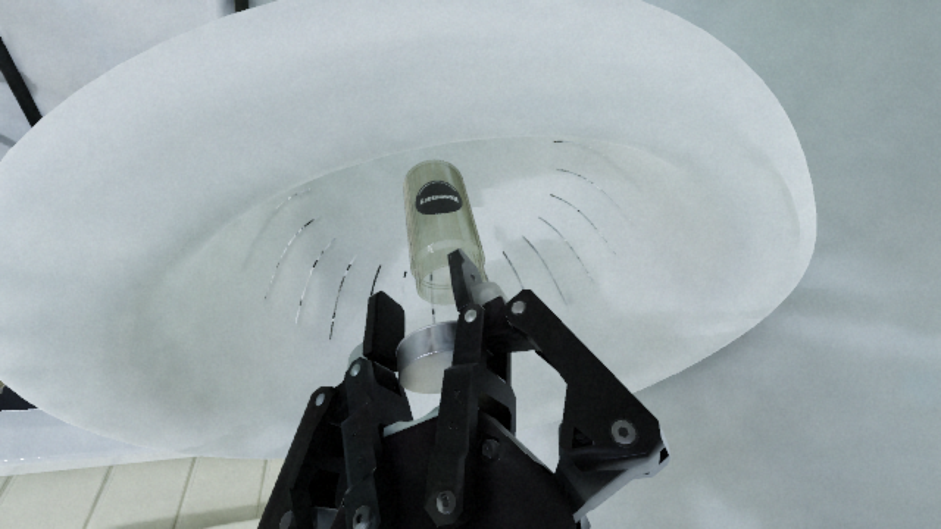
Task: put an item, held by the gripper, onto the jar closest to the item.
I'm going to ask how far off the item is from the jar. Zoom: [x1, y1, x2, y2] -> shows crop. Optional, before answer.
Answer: [350, 180, 540, 370]
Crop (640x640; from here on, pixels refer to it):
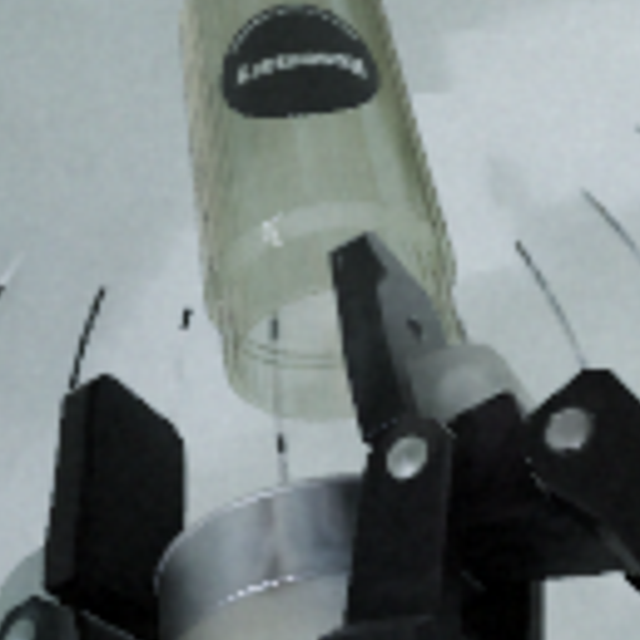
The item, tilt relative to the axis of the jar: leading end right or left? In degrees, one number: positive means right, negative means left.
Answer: -1
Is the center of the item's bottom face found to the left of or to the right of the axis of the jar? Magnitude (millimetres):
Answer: left, 9.0 mm
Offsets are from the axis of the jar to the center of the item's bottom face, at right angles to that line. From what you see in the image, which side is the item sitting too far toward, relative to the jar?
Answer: The left
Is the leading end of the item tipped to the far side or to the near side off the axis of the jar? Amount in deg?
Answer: far side, 4 deg
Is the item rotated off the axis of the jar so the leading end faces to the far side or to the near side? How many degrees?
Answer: far side, 4 deg
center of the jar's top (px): (345, 357)
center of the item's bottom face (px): (318, 560)
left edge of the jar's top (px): (224, 377)
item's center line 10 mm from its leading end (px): (328, 626)
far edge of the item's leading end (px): (332, 628)
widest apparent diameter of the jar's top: 241 px
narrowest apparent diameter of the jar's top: 136 px
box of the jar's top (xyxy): [224, 281, 462, 422]
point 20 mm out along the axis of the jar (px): (365, 464)
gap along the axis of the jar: 33.9 mm
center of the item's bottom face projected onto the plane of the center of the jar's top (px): (289, 366)
